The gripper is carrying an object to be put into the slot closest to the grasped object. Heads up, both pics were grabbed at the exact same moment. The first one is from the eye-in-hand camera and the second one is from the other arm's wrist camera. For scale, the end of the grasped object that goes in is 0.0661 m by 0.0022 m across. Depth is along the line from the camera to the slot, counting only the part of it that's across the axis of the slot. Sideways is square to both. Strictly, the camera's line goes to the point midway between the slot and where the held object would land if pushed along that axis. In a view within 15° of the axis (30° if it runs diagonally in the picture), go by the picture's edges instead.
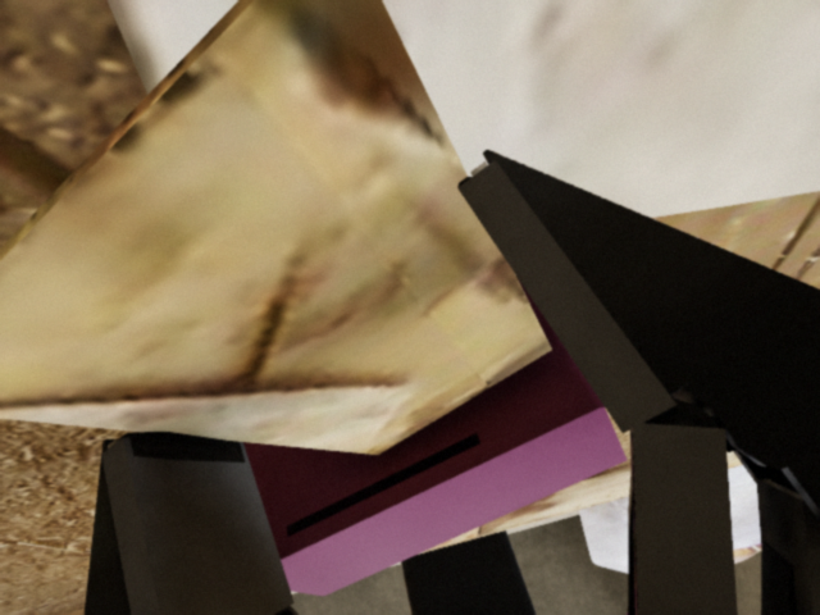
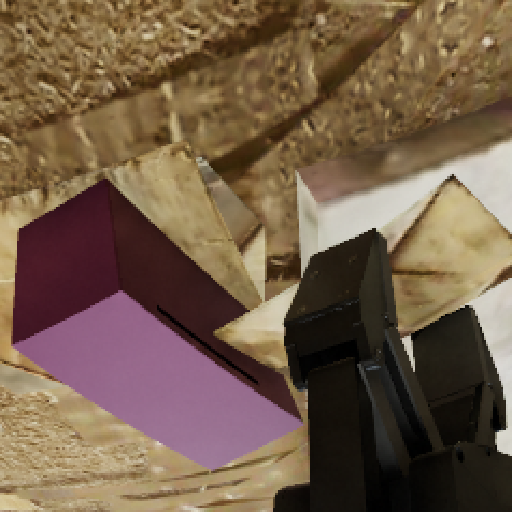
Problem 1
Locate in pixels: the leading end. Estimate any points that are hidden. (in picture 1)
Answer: [459, 402]

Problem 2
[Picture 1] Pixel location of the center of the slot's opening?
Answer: [378, 487]

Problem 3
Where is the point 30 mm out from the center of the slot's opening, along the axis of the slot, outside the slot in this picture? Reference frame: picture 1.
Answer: [317, 455]

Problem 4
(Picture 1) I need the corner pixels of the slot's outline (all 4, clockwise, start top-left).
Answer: [286, 526], [476, 432], [480, 443], [287, 537]

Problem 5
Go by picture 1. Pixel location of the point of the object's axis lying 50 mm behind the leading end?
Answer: [364, 354]

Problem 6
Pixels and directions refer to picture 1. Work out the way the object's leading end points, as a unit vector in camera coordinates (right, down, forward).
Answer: [0.48, 0.36, 0.80]

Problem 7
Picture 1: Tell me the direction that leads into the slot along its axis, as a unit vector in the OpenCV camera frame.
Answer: [0.46, 0.54, 0.71]

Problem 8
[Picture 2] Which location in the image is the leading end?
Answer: [259, 360]

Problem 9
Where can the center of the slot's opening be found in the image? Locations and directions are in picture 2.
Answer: [211, 349]

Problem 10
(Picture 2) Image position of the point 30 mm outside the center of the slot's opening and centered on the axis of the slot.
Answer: [281, 309]

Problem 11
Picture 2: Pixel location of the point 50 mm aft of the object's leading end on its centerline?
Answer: [367, 306]

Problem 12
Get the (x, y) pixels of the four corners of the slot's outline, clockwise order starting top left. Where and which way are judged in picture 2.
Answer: [156, 303], [258, 381], [260, 387], [157, 310]

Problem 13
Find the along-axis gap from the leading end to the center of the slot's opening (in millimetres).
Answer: 3.7 mm

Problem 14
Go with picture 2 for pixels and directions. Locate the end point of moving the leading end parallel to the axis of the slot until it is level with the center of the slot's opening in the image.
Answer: [251, 365]

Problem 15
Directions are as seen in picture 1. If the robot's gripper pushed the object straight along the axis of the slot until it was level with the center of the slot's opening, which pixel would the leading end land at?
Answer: [464, 406]

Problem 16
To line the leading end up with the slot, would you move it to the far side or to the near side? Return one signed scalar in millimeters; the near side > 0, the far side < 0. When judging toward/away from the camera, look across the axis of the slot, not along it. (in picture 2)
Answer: 32.0

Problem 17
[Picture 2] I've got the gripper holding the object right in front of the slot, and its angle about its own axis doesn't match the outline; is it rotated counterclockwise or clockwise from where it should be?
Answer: It's rotated 2.3° counterclockwise from where it should be.

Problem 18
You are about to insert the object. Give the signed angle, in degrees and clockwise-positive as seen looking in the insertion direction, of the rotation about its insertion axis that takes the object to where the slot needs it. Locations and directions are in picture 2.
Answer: +2.3°

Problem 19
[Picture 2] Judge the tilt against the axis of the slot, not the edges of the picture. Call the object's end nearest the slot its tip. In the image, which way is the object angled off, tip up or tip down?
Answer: Tip up

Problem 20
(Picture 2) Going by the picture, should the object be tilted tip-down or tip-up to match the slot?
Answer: tip-down

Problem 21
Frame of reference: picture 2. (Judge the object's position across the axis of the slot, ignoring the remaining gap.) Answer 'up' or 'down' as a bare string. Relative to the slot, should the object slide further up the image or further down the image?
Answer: up

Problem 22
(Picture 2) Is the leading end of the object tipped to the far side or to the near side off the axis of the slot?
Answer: far side

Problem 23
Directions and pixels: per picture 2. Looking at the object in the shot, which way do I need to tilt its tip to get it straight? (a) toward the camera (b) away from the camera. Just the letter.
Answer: a
